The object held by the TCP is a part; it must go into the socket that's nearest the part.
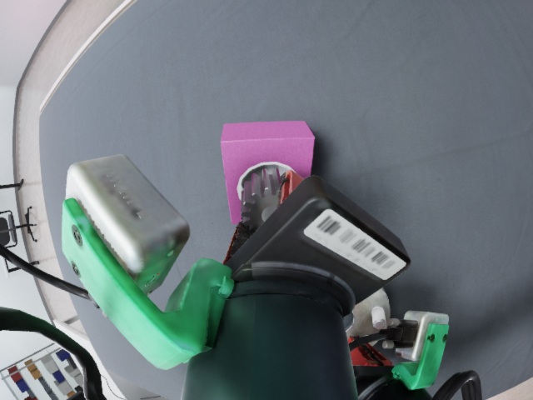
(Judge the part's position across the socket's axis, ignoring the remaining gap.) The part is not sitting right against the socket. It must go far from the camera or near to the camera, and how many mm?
Far from the camera, by 6.0 mm.
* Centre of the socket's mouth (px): (269, 189)
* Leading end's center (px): (270, 193)
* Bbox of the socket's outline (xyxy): [239, 164, 297, 210]
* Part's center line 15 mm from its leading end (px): (272, 205)
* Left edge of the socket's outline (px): (240, 193)
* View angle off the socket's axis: 38 degrees
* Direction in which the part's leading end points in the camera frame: [-0.07, -0.58, 0.81]
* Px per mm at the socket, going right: 1.3
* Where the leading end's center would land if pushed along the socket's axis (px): (268, 183)
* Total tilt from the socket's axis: 4 degrees
